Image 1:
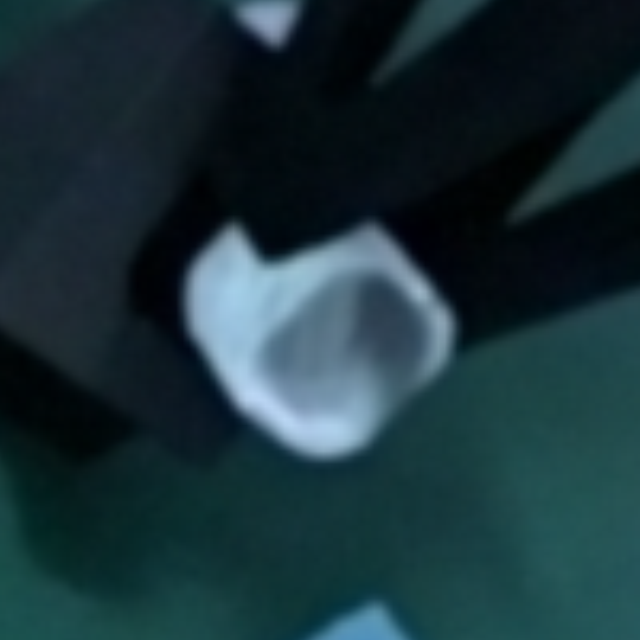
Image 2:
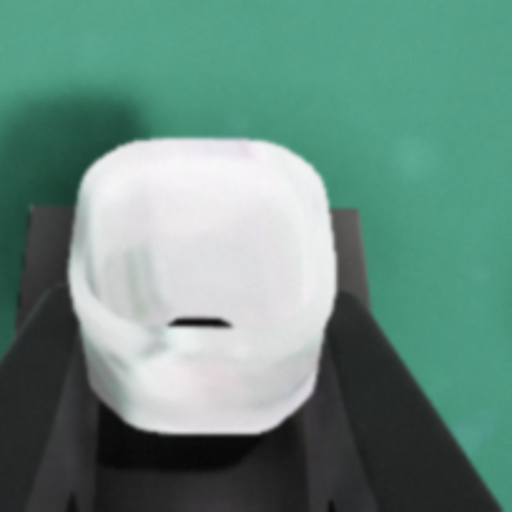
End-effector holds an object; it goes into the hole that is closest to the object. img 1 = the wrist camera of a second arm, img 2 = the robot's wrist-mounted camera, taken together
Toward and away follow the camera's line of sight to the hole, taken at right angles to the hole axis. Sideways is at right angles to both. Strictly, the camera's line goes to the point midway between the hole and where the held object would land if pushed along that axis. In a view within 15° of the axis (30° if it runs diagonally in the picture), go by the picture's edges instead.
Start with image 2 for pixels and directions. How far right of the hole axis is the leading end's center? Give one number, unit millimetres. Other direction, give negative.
3
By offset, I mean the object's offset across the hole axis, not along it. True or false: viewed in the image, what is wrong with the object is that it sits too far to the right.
True
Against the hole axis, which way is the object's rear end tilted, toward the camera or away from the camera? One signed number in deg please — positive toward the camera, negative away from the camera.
-10
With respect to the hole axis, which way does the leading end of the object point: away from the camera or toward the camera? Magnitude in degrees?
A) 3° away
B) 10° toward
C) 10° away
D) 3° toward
B
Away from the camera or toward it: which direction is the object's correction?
Away from the camera.
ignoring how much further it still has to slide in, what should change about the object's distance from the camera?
make it farther
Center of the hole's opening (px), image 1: [227, 261]
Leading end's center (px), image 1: [277, 266]
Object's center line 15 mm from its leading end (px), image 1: [337, 348]
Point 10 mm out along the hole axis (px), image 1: [276, 300]
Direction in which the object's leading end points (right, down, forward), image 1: [-0.52, -0.58, 0.63]
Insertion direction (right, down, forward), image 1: [-0.63, -0.45, 0.63]
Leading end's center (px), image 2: [200, 349]
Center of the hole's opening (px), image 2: [165, 366]
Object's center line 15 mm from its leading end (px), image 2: [201, 241]
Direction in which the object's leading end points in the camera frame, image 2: [0.05, 0.73, 0.68]
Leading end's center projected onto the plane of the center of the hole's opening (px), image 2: [199, 394]
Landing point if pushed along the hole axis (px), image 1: [223, 223]
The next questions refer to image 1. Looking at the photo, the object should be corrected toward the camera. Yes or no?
No
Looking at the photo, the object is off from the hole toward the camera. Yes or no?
Yes
